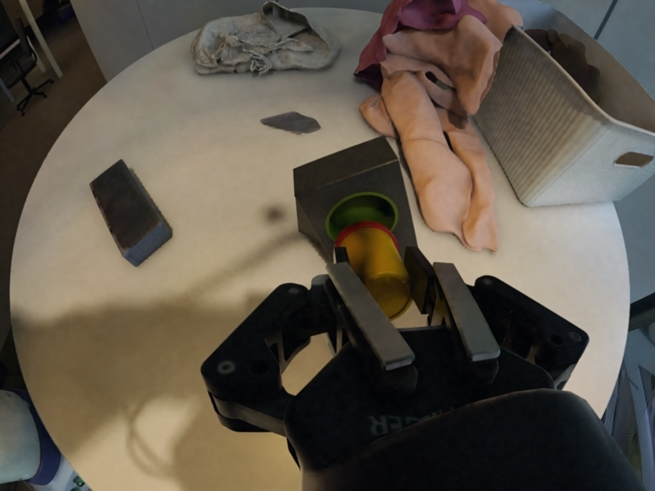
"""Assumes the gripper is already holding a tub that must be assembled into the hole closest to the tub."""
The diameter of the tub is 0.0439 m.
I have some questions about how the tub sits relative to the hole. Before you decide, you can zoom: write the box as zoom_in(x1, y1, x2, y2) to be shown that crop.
zoom_in(240, 150, 460, 370)
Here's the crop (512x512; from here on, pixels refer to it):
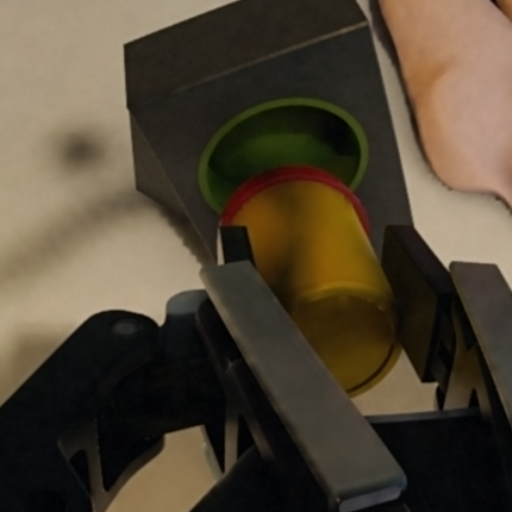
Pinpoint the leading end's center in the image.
[288, 229]
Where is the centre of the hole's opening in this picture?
[284, 168]
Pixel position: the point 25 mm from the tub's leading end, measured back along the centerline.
[305, 274]
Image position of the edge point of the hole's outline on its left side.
[209, 190]
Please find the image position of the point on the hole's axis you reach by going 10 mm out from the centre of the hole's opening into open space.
[292, 192]
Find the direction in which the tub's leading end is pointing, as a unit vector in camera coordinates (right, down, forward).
[-0.07, -0.48, 0.88]
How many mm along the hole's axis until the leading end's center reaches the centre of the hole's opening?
8.4 mm
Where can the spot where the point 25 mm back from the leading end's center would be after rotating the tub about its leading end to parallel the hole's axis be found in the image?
[306, 295]
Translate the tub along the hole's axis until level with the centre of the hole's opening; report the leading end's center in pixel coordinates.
[283, 208]
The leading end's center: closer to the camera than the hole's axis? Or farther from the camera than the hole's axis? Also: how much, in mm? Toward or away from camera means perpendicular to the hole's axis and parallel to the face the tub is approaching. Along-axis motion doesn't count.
15.9 mm farther
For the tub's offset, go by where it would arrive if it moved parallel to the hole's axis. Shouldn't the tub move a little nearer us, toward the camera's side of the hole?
Yes
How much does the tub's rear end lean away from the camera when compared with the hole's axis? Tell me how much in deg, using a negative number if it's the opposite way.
-17
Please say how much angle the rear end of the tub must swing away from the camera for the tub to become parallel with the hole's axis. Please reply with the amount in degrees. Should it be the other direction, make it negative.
+17
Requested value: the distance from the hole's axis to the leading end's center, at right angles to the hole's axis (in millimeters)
16.3
